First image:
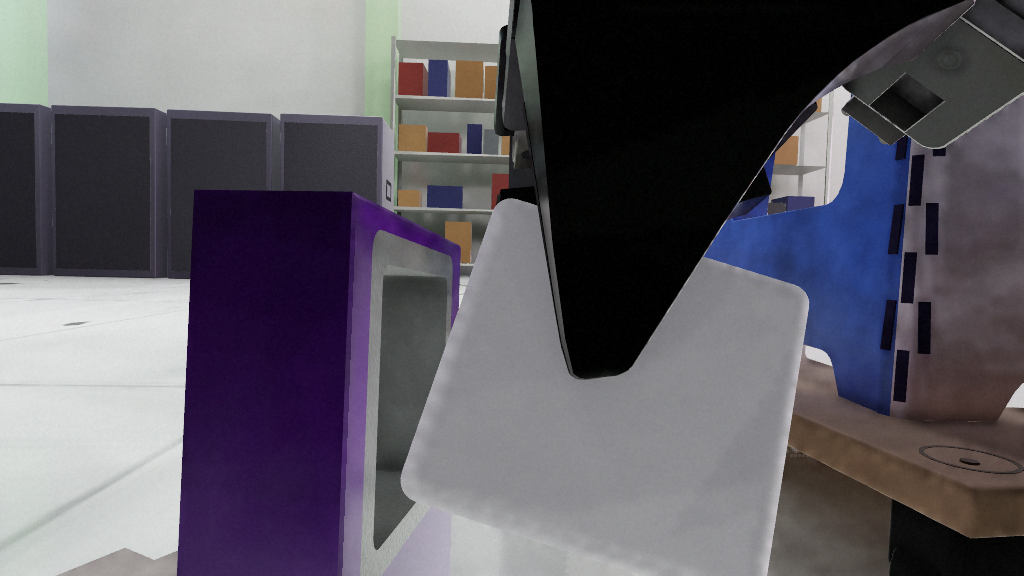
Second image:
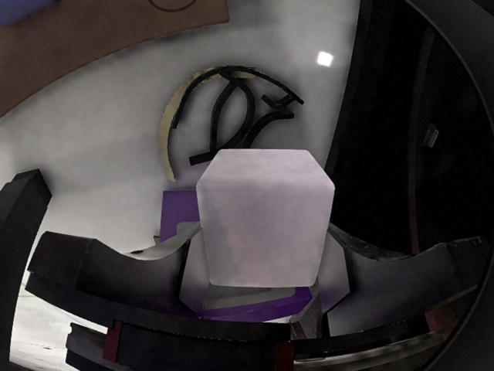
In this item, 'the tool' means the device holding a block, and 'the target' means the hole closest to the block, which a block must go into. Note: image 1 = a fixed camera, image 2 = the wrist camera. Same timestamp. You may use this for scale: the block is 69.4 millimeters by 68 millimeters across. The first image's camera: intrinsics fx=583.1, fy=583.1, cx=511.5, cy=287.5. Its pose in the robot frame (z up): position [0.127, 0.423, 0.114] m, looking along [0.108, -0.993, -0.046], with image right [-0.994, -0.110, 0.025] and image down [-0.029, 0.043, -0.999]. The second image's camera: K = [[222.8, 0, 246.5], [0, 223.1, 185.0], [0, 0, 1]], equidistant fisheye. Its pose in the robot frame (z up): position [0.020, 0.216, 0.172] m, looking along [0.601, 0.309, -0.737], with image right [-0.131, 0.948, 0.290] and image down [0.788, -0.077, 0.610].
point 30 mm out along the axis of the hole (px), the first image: [517, 392]
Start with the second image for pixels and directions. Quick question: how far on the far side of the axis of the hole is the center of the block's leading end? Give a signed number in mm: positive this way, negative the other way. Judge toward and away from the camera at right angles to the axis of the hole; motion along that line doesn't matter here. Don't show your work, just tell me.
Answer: -2
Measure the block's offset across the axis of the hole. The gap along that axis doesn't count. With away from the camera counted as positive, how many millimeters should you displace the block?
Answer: 2 mm
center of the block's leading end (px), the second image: [262, 255]
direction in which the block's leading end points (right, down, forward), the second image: [0.01, 0.92, 0.39]
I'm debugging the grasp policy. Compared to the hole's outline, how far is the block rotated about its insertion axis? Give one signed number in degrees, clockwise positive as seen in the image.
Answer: 17°
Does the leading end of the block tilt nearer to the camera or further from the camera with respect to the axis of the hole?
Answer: nearer
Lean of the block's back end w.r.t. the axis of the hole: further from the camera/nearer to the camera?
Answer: further
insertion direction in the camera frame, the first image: [-0.99, -0.03, 0.11]
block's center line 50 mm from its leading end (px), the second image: [264, 196]
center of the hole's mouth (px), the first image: [417, 388]
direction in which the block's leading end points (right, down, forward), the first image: [-0.95, -0.30, 0.03]
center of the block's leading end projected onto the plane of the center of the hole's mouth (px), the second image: [259, 266]
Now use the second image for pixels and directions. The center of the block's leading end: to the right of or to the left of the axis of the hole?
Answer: right
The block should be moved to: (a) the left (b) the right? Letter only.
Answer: a
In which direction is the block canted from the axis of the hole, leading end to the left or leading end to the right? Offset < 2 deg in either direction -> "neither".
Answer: right
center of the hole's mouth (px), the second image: [230, 257]
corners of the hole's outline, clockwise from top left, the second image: [185, 228], [261, 223], [284, 288], [190, 301]
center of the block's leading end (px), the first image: [454, 357]
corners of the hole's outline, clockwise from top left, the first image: [383, 263], [447, 277], [441, 471], [372, 556]
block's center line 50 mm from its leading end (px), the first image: [637, 416]
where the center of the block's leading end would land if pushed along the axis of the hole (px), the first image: [398, 355]
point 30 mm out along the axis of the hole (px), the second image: [234, 234]
